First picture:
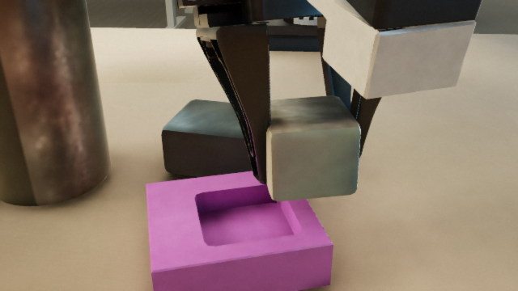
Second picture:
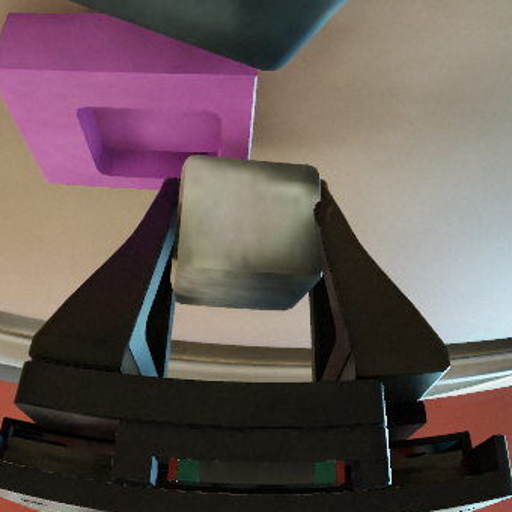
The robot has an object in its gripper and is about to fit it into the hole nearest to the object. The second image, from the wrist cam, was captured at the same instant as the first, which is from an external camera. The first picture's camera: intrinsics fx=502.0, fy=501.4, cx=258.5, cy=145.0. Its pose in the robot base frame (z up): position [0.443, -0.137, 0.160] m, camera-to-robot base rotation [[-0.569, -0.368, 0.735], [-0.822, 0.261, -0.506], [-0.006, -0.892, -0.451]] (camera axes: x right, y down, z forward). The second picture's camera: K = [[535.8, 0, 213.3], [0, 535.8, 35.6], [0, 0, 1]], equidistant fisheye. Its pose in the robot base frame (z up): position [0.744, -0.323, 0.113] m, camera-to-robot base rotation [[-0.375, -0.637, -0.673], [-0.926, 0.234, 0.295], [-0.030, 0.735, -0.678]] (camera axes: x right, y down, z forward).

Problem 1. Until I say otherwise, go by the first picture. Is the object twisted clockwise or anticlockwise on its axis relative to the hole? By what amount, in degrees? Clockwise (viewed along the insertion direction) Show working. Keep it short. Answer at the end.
Across its leading end, its midline runs from (266, 182) to (345, 175)
Matched to the hole, that would run from (267, 184) to (344, 173)
So it's rolled about 6° clockwise
=> 6° clockwise

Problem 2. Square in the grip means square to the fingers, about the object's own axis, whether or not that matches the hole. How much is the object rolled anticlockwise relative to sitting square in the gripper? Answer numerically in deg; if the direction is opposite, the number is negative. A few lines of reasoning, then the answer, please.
Across its leading end, its midline runs from (266, 182) to (345, 175)
Square in the fingers, that would run from (268, 185) to (343, 172)
So it's rolled about 8° clockwise
=> -8

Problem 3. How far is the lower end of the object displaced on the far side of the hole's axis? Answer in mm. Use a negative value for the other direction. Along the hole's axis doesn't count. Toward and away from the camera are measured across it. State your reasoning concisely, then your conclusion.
The first picture: leading end at (306, 179), hole at (245, 212)
The second picture: leading end at (244, 187), hole at (152, 147)
Let g be the gap along the axis, d the offset away from the first picture's camera, and s the offset to the right in the first picture
s ≈ 28.9 mm
In the first picture it looks 14.9 mm out along the axis: 0.83 g + 0.56 d - 0.04 s = 14.9
In the second picture it looks 9.5 mm out along the axis: 0.86 g - 0.5 d + 0.05 s = 9.5
Solving: g = 14.0 mm, d = 7.9 mm
=> 7.9

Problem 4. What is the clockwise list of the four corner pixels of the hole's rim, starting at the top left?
(193, 193), (278, 182), (304, 233), (205, 247)

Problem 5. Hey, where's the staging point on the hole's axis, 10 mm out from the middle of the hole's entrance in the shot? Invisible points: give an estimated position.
(245, 194)

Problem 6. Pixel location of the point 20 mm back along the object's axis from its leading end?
(306, 141)

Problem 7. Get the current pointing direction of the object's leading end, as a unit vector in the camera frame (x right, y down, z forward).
[0.03, 0.90, 0.44]

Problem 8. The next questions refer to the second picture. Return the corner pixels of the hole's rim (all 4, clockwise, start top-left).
(73, 106), (220, 110), (220, 180), (99, 175)

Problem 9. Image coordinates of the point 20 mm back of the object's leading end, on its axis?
(242, 246)

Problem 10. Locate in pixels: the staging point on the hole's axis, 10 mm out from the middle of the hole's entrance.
(150, 174)

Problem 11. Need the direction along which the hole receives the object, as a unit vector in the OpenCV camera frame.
[0.03, -0.73, 0.68]

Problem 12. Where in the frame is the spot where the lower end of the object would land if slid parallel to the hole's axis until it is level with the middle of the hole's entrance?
(244, 149)

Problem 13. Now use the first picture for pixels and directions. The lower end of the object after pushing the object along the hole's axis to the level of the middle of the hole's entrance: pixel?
(305, 203)
